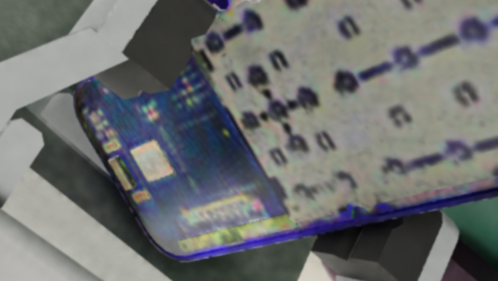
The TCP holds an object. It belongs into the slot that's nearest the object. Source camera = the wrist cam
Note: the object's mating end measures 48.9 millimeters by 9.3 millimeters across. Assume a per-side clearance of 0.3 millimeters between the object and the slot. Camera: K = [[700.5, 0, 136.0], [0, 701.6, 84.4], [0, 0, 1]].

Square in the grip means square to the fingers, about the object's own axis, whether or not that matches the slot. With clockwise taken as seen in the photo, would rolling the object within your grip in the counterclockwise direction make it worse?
No
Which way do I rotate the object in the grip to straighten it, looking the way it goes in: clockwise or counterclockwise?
counterclockwise
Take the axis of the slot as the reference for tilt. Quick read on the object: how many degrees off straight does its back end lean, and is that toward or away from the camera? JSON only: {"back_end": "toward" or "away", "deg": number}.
{"back_end": "away", "deg": 7}
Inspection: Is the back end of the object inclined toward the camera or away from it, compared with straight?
The back end is inclined 7° away from the camera.
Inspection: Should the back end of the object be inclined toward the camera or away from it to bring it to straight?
The back end should be inclined 7° toward the camera.
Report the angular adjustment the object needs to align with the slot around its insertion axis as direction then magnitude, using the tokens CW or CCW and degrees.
CCW 23
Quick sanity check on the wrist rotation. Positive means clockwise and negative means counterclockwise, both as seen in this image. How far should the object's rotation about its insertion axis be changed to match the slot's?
-23°
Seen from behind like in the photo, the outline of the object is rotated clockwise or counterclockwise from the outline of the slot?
clockwise
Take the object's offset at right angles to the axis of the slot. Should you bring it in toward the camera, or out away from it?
Out away from it
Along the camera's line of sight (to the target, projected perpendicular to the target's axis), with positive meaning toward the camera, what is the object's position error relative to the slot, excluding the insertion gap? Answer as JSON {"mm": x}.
{"mm": 2.5}
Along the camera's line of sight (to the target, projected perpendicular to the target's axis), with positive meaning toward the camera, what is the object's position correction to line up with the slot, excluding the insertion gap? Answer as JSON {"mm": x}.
{"mm": -2.5}
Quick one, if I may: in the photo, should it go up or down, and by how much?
Up, 2.2 mm
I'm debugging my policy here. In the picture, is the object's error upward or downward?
Downward
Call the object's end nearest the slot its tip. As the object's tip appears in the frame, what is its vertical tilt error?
Tip tilted down
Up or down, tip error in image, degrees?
Down 5°
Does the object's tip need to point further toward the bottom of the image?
No
